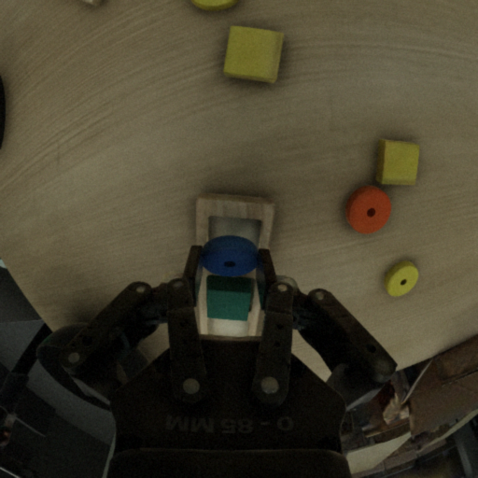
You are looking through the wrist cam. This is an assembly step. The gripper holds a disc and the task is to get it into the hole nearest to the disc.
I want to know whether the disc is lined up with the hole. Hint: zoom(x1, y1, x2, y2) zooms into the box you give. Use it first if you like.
zoom(150, 180, 270, 300)
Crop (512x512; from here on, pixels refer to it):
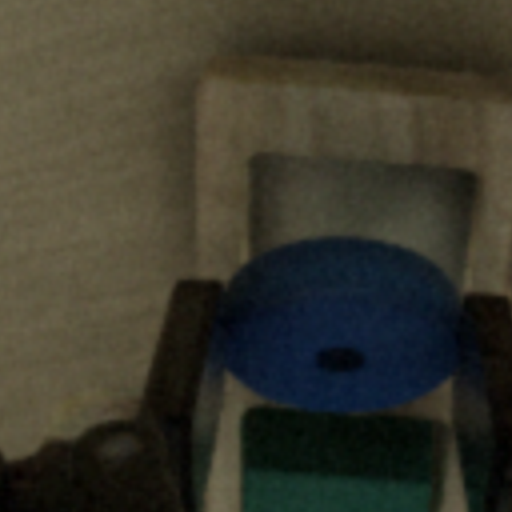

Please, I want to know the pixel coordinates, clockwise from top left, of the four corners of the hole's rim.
(240, 150), (486, 169), (460, 370), (239, 352)

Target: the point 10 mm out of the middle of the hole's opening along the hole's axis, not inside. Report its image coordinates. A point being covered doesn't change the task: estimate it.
(352, 297)

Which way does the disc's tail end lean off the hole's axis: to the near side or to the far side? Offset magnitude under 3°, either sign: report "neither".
Far side

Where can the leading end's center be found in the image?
(341, 303)

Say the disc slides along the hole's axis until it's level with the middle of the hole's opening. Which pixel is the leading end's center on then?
(346, 264)

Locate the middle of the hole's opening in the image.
(356, 266)

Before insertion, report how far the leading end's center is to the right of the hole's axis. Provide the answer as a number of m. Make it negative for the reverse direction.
-0.002

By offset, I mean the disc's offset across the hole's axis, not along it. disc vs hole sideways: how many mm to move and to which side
2 mm, right

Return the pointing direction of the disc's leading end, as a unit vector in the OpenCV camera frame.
[-0.01, -0.81, 0.59]

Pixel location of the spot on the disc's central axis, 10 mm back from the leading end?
(340, 358)

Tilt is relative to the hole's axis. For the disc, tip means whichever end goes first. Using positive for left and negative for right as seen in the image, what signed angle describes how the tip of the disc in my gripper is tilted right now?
5°
